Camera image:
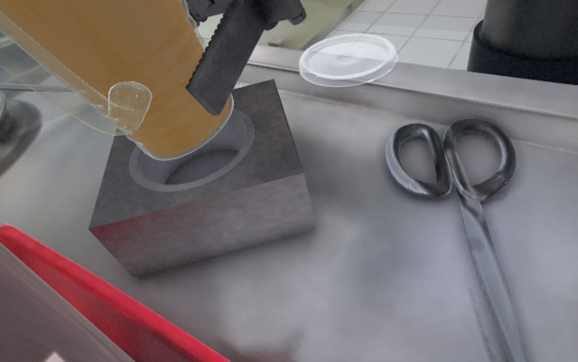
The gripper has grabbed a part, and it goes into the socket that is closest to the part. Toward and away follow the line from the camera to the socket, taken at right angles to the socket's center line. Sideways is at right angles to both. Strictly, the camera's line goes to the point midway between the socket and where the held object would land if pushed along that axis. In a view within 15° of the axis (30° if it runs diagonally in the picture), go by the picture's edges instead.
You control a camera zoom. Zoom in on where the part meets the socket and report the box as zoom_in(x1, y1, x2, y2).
zoom_in(20, 0, 330, 310)
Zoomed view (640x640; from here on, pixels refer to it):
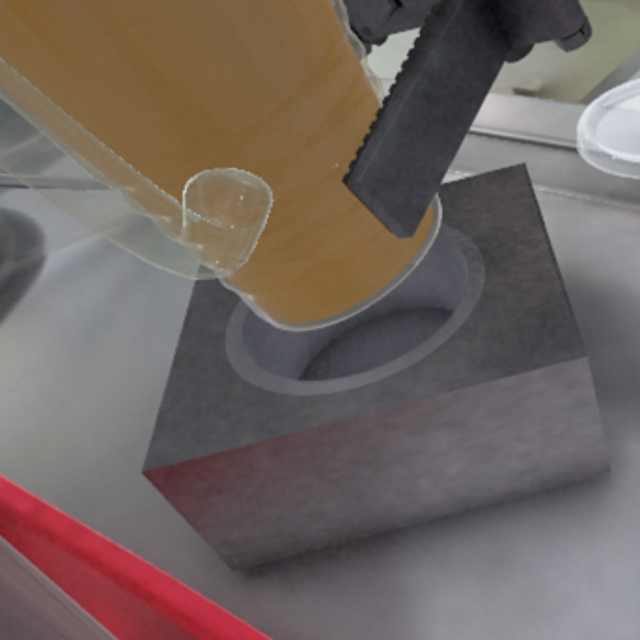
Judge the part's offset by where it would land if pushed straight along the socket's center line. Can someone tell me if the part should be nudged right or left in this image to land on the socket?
It should be nudged left.
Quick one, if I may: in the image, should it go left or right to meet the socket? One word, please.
left
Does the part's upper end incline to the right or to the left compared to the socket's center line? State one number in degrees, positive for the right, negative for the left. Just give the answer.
-12.3
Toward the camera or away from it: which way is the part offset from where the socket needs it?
Away
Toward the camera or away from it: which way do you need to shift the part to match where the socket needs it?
Toward
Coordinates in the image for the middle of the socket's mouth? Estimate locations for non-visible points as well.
(355, 296)
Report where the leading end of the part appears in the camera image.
(352, 255)
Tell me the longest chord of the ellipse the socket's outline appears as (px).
237 px
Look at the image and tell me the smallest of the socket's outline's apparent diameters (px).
133 px
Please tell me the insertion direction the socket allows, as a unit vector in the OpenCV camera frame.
[0.18, 0.70, 0.70]
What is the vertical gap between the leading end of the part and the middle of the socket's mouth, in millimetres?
8.8 mm
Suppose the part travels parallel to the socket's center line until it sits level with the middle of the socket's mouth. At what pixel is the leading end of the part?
(362, 278)
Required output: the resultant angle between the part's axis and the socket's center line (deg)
12.6°
